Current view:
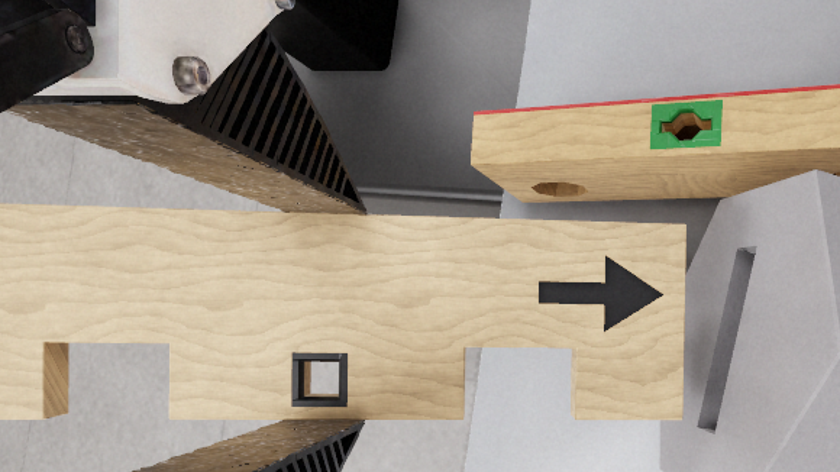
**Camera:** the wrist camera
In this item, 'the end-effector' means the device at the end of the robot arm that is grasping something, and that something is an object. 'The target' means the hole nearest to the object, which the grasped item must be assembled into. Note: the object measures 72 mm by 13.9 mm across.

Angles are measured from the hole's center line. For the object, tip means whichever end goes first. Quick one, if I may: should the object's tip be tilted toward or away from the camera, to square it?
Away

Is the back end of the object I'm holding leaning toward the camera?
No.

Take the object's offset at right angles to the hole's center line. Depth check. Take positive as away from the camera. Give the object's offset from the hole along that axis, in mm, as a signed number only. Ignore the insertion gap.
-4.5

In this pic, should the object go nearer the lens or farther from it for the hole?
Farther

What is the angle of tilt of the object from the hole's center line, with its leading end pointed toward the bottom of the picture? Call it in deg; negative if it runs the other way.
-12

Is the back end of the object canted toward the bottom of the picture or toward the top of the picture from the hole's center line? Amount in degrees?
Down, 12 degrees
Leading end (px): [679, 322]
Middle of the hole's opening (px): [726, 338]
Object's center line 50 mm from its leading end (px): [547, 320]
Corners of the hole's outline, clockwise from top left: [737, 248], [757, 245], [714, 434], [697, 427]
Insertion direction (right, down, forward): [0.95, 0.22, 0.22]
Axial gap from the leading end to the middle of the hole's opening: 22.6 mm
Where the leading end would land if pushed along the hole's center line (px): [732, 335]
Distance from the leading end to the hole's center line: 4.9 mm
